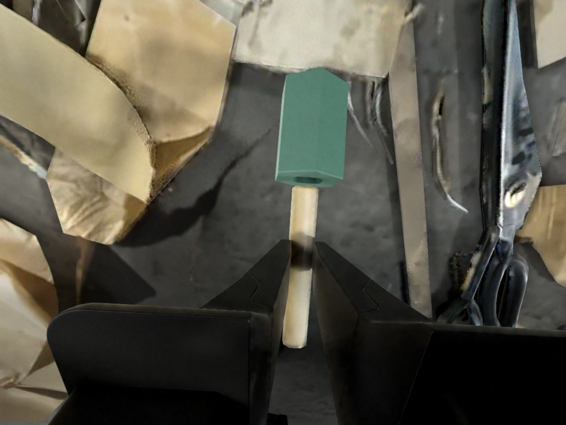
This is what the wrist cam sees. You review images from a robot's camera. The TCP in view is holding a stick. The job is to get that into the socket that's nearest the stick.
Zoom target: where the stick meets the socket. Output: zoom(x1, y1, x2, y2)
zoom(250, 120, 400, 270)
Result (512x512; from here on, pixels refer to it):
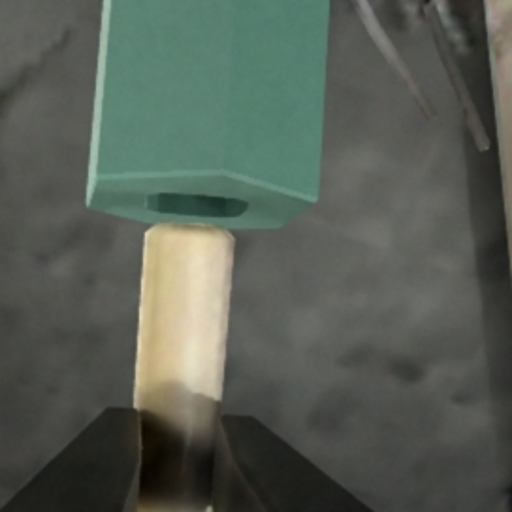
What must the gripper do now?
Tilt the stick's back end 16 degrees closer to the camera, pivoting on its leading end. Move the stick 6 mm farther from the camera. Then slide it straight in.
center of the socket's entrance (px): [195, 205]
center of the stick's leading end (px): [190, 224]
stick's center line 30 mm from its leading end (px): [172, 465]
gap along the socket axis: 4 mm
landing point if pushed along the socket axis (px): [192, 192]
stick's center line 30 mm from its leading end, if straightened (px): [172, 478]
